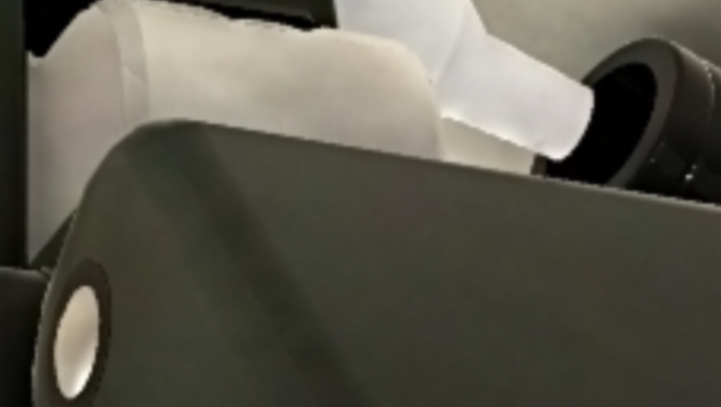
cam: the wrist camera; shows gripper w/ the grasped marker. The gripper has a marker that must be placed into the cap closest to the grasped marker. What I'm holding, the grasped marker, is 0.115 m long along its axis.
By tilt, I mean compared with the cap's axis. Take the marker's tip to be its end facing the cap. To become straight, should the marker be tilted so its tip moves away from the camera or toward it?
It should be tilted so its tip moves away from the camera.
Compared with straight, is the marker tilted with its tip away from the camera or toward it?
It's tilted with its tip toward the camera.
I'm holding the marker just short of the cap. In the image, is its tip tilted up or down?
Up
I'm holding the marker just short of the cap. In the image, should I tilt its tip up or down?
Down
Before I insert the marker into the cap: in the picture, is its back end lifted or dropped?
Dropped
